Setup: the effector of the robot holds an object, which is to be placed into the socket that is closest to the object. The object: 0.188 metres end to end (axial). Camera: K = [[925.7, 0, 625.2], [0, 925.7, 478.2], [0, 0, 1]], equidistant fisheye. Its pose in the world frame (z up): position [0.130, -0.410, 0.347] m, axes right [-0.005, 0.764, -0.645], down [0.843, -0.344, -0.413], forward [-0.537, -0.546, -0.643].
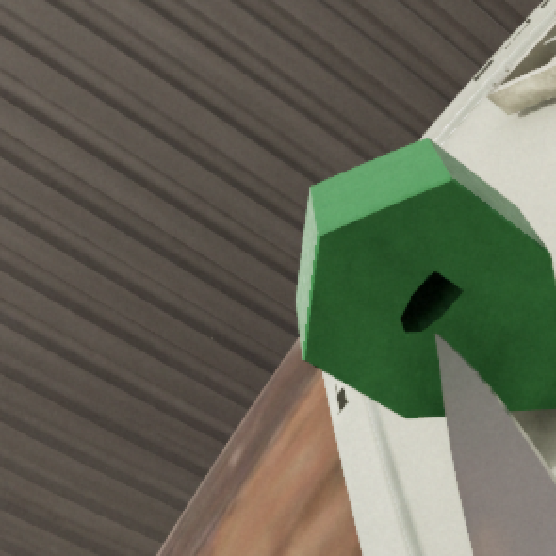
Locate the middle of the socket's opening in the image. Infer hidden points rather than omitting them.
(426, 306)

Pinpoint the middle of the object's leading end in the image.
(437, 335)

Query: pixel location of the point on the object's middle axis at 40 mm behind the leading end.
(502, 500)

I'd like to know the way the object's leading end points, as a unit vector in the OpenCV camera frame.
[-0.34, -0.59, 0.73]

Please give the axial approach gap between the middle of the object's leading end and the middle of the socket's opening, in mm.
4 mm

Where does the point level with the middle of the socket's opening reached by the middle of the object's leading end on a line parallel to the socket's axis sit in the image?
(433, 323)

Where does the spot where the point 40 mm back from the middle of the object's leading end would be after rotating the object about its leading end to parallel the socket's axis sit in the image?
(503, 500)

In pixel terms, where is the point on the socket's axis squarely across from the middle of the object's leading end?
(431, 318)

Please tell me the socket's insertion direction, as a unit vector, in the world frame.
[-0.89, -0.46, 0.00]

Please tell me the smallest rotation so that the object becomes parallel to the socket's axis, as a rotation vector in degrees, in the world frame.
[0, 0, 0]

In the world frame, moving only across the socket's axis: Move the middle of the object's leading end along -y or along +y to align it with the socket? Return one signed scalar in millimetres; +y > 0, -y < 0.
1

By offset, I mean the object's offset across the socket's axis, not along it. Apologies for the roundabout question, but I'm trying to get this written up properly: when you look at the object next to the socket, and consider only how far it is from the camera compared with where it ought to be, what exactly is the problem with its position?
It's too far from the camera

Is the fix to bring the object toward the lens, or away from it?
Toward the lens, 3 mm.

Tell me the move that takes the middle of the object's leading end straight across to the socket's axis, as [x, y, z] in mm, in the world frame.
[-0.7, 1.4, 2.6]

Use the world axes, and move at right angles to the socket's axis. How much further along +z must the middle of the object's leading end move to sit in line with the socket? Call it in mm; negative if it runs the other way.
3

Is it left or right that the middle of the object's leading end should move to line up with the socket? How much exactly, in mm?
0 mm
